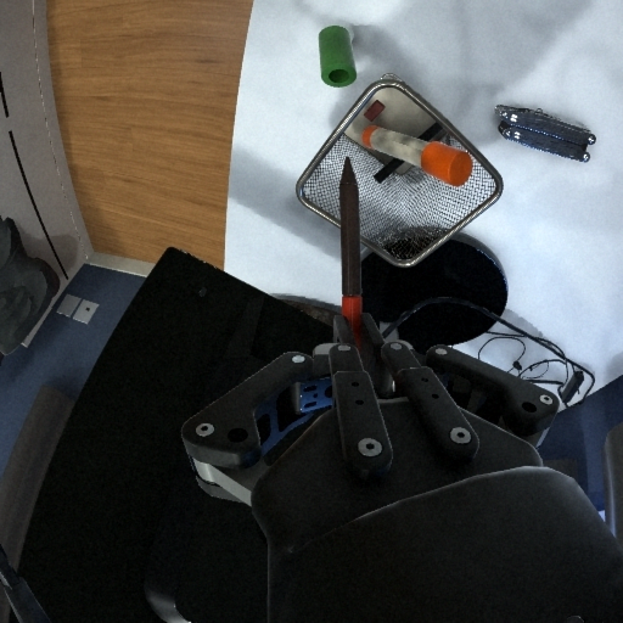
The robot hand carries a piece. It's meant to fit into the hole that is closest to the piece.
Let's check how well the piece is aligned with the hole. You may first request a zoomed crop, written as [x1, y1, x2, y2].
[250, 60, 470, 280]
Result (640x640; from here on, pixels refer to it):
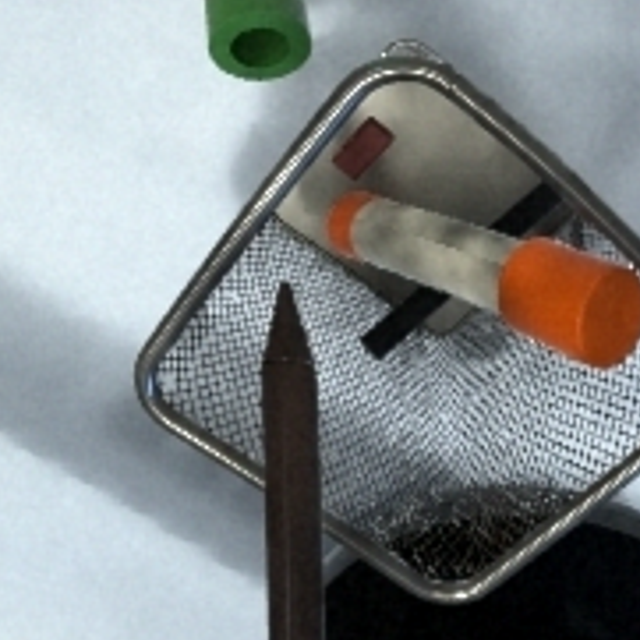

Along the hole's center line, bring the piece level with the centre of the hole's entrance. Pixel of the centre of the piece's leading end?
(261, 52)

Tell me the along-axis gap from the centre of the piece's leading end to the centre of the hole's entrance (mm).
62.7 mm

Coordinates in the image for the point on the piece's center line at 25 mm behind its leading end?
(290, 412)

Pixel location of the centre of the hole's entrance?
(260, 48)

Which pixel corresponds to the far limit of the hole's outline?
(262, 67)

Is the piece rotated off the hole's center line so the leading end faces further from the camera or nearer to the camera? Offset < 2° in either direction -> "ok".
nearer

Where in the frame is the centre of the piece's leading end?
(284, 283)
